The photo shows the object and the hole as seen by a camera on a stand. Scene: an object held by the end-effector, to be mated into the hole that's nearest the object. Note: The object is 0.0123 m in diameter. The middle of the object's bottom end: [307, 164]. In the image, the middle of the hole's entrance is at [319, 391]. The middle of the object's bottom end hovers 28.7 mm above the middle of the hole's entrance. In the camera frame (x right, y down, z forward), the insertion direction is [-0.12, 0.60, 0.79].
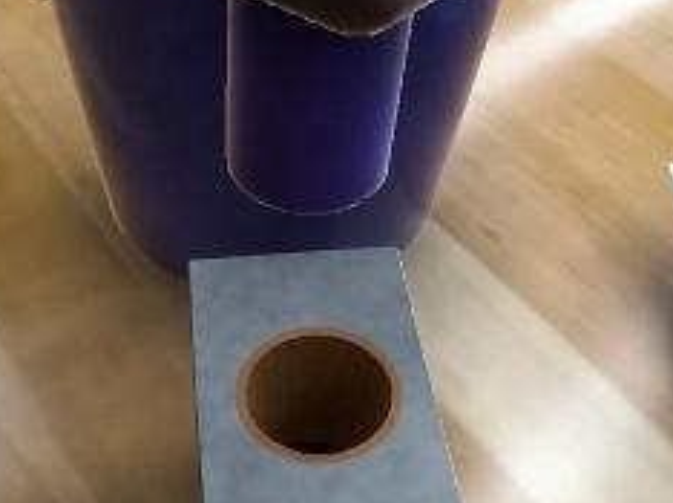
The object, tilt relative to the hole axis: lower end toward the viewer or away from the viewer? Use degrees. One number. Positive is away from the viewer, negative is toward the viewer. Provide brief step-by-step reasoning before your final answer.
If it were straight, the object would be seen about 51° from end-on
It's seen about 51° from end-on
Its rear end leans 51 - 51 = 0°
=> 0

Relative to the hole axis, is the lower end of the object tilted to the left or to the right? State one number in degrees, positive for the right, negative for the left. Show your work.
Lower end at [307, 164]
10 mm back along its center line: [316, 55]
If it were straight, that would be at [312, 55]
The difference has a component of 3.7 px to the right
At about 14.37 px/mm, that's 3.7 / 14.37 = 0.3 mm
Its rear end leans asin(0.3 / 10) = 2° that way, so its lower end points to the left
=> -2

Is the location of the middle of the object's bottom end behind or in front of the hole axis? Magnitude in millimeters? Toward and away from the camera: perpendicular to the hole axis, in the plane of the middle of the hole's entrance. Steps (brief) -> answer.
Lower end at [307, 164], hole at [319, 391]
Gap along the axis ≈ 28.7 mm
Pushed straight in, it lands at [300, 385]
Its miss has a component of 5.5 px away from the viewer
Scale that way ≈ 8.01 px/mm
Offset = 5.5 / 8.01 = 0.7 mm
=> Behind, 0.7 mm
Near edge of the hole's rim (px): [317, 454]
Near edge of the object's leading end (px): [303, 218]
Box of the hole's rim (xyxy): [245, 334, 392, 454]
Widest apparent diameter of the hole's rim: 147 px
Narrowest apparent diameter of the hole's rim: 119 px
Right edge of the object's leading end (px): [387, 169]
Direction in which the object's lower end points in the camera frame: [-0.15, 0.60, 0.78]
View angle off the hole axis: 36°
